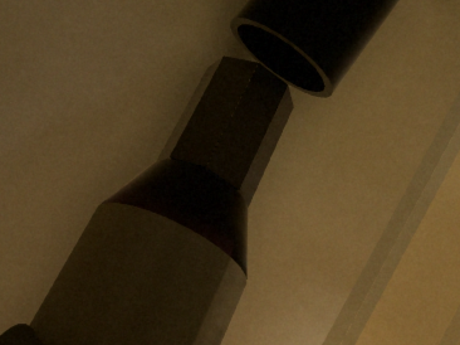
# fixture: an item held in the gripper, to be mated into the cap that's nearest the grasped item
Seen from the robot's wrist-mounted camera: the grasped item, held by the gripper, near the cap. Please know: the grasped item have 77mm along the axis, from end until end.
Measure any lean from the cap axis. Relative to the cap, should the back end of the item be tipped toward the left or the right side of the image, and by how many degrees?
Toward the left side, 9 degrees
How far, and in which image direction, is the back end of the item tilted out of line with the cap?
9° to the right
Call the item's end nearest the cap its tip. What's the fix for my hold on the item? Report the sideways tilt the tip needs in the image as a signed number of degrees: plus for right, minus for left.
9°
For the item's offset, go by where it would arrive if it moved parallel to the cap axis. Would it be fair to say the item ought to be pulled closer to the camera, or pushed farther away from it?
pulled
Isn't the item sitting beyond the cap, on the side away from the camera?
Yes
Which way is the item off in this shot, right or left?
It's off to the left.
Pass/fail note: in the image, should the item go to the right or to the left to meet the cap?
To the right
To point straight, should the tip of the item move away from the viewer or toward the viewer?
toward
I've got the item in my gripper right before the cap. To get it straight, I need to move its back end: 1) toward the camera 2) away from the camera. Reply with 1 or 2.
2
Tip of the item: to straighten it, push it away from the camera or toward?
Toward
